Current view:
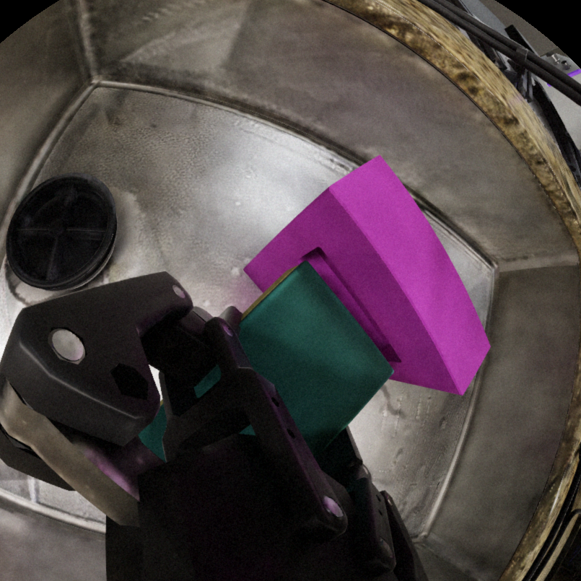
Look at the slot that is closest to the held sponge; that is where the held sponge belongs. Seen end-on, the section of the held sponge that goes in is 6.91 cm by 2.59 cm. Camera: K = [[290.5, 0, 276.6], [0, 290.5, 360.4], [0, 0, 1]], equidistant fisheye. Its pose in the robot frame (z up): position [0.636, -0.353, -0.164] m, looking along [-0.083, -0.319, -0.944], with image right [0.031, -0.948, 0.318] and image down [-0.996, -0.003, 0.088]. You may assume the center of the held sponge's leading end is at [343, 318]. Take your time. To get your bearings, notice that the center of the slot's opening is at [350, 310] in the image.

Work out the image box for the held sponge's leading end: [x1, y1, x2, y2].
[288, 258, 397, 370]
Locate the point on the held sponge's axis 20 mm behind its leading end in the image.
[316, 347]
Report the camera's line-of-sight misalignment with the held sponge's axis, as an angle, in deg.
71
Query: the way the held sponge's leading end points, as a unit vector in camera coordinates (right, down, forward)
[0.69, -0.72, 0.07]
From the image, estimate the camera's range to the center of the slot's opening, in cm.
14.4 cm
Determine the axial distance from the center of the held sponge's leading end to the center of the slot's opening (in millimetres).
6
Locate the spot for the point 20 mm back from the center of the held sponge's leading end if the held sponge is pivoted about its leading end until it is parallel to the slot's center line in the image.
[316, 346]
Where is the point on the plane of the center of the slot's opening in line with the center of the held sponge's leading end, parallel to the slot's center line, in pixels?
[351, 309]
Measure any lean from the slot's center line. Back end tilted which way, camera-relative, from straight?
Away from the camera.
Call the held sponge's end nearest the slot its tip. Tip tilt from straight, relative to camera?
6° toward the camera.
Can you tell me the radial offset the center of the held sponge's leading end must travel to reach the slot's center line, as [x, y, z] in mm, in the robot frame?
[-0.3, -0.3, -1.5]
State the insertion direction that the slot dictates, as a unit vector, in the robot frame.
[0.70, -0.71, 0.00]
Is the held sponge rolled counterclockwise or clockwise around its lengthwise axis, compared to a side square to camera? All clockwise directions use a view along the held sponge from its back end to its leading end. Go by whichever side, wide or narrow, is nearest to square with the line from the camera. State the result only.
Clockwise
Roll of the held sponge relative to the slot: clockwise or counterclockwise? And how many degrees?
1 degree clockwise
